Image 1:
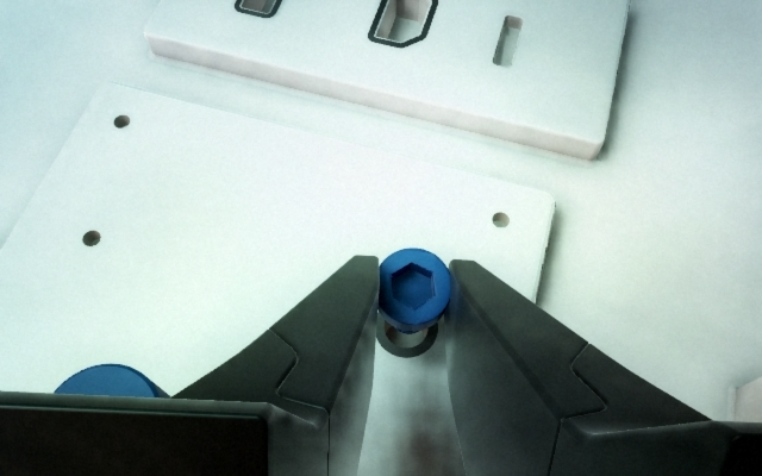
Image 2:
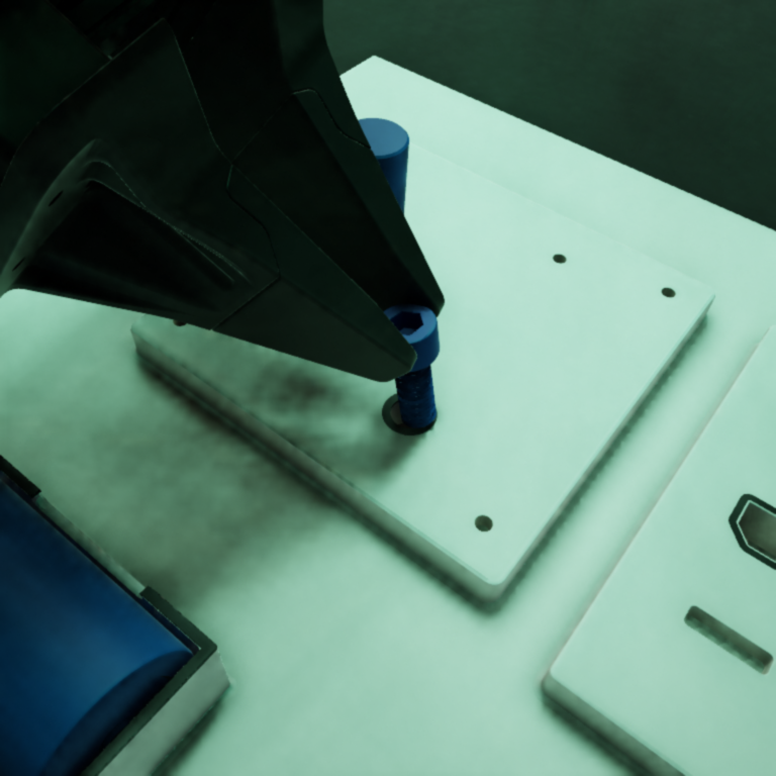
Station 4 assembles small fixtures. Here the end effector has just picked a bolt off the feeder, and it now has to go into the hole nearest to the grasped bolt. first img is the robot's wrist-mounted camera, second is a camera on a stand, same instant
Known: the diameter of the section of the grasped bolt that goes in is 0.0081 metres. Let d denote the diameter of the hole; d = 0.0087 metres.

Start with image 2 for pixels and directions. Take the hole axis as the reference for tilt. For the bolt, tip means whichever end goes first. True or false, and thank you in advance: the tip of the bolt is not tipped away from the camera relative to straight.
True
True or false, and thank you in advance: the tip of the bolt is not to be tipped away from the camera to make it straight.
False
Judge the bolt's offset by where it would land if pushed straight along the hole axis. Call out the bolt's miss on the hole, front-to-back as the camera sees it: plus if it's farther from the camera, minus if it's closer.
-1.2 mm
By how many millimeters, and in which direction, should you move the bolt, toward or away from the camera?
1.2 mm away from the camera
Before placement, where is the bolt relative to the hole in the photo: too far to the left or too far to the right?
It's too far to the right.
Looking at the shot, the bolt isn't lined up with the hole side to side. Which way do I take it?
Left
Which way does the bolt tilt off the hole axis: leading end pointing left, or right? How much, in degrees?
right, 10°
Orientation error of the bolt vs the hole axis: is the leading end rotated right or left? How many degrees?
right, 10°
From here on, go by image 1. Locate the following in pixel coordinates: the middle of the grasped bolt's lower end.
x=409, y=313
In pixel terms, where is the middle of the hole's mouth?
x=406, y=326
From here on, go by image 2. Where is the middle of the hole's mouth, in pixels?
x=409, y=412
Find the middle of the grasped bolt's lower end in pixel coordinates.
x=418, y=415
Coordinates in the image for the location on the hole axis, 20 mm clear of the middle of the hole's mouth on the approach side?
x=415, y=355
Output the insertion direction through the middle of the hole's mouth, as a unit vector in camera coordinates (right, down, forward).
[-0.04, 0.63, 0.78]
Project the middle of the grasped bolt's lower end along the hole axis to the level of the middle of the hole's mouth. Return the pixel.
x=418, y=417
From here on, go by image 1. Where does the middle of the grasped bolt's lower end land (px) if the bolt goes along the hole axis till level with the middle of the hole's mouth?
x=408, y=315
